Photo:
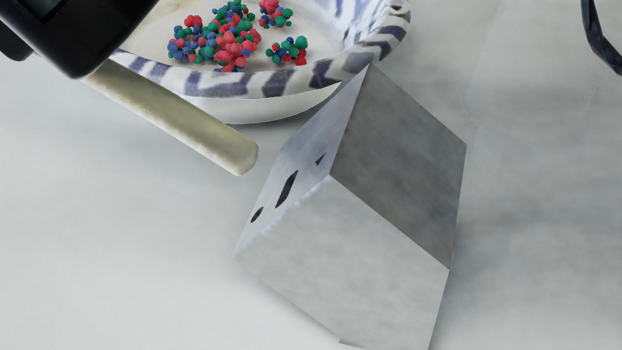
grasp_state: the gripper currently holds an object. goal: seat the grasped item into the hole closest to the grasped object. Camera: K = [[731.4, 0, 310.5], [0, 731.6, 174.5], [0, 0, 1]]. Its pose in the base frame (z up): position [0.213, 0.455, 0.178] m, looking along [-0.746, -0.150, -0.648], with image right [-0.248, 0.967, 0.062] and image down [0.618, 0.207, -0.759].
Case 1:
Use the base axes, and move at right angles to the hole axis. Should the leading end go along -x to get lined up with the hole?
Yes
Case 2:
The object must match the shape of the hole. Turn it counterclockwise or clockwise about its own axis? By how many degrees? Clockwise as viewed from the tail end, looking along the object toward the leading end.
Counterclockwise, 11°
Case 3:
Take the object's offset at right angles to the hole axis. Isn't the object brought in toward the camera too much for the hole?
Yes
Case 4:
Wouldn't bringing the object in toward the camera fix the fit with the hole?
No
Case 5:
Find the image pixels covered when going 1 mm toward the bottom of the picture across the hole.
3.6
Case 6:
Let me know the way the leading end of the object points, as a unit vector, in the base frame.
[0.01, 0.91, -0.42]
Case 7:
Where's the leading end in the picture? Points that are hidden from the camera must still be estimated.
(255, 163)
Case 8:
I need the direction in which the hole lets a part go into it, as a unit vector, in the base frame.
[0.00, 0.82, -0.57]
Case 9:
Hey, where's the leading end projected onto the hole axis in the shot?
(253, 162)
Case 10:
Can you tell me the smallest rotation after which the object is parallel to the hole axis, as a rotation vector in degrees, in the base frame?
[-9, 0, 1]
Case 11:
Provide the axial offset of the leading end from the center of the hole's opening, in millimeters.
11.8 mm
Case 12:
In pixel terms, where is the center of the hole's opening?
(286, 188)
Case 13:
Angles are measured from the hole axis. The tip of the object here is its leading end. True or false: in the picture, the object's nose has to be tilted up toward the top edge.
False
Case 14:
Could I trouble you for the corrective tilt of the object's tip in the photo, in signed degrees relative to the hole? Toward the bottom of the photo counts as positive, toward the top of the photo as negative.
+6°
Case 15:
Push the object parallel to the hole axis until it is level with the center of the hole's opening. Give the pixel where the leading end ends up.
(289, 190)
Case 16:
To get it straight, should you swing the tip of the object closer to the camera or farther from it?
farther
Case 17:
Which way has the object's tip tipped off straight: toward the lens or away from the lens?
Toward the lens, by 7°.
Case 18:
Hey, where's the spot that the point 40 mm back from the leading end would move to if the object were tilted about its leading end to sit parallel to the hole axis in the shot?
(133, 69)
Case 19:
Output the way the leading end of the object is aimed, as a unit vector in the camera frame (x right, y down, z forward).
[0.85, 0.52, 0.13]
